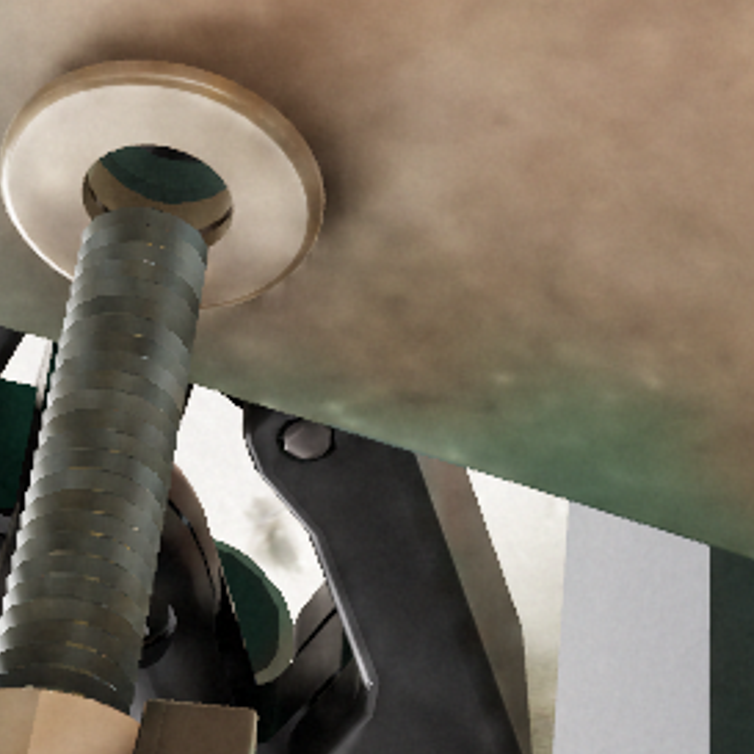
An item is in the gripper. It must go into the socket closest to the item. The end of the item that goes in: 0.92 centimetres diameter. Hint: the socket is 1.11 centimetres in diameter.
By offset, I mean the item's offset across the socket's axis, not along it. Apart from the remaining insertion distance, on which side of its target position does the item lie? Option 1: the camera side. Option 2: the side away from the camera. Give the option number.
1
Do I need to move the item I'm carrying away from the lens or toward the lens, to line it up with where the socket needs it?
I need to move it away from the lens.
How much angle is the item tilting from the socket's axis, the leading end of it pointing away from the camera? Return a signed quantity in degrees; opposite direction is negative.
-5
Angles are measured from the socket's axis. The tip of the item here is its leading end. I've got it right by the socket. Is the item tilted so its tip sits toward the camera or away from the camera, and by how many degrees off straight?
Tip toward the camera, 5°
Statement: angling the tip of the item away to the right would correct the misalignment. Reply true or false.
true
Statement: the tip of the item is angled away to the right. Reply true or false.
false
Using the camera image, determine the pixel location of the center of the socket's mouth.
(157, 199)
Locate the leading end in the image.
(146, 241)
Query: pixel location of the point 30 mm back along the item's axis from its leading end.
(76, 607)
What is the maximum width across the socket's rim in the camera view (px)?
154 px
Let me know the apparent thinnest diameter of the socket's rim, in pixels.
111 px
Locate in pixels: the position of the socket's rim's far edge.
(144, 253)
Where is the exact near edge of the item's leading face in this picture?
(157, 200)
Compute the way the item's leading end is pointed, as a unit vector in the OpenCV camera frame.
[0.10, -0.67, 0.73]
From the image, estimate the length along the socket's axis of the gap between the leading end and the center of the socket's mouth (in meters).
0.0051 m
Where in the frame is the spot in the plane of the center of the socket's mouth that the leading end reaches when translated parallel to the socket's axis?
(159, 193)
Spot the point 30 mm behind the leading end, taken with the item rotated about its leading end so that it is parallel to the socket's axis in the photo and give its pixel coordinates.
(60, 577)
